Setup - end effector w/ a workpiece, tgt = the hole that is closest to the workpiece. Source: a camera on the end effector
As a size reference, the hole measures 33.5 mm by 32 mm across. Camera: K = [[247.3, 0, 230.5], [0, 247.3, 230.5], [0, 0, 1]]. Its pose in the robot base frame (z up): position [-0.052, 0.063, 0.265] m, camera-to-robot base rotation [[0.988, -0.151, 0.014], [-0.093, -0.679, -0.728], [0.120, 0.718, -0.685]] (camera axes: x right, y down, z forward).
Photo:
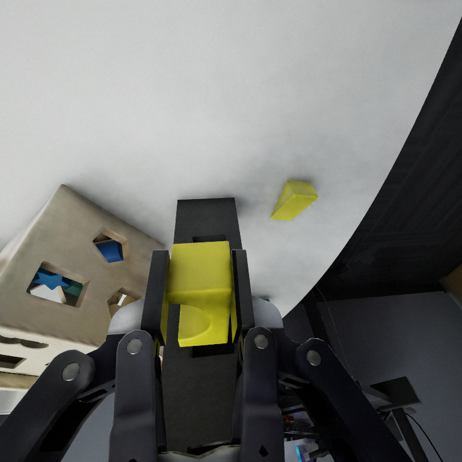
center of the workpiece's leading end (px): [204, 321]
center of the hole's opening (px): [212, 330]
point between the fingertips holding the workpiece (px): [200, 259]
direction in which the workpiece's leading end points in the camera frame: [-0.03, 0.71, 0.70]
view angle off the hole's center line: 22°
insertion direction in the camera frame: [-0.02, 0.69, 0.72]
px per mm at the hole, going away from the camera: 1.4
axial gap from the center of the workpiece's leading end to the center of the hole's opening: 19 mm
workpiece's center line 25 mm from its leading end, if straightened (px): [201, 302]
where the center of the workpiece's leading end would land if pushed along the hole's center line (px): [205, 332]
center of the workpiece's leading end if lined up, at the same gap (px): [211, 319]
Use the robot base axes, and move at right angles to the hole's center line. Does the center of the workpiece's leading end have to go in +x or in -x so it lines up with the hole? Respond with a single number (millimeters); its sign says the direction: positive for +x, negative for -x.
5
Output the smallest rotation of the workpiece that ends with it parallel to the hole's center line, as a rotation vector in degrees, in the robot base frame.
[2, 0, 1]
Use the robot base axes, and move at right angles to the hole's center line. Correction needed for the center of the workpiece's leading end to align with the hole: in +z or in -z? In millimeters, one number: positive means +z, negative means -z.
-1
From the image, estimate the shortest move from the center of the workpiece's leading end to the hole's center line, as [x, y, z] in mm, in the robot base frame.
[4.7, -0.5, -0.8]
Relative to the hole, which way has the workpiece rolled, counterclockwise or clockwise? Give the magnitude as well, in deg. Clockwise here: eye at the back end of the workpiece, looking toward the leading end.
clockwise, 1°
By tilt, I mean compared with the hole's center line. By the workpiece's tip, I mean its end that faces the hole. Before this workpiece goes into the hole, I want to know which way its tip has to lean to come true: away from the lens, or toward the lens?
Away from the lens
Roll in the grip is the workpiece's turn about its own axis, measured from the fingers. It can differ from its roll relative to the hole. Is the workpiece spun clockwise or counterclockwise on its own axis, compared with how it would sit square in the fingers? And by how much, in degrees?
clockwise, 1°
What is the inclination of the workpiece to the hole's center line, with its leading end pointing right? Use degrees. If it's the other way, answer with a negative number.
-1
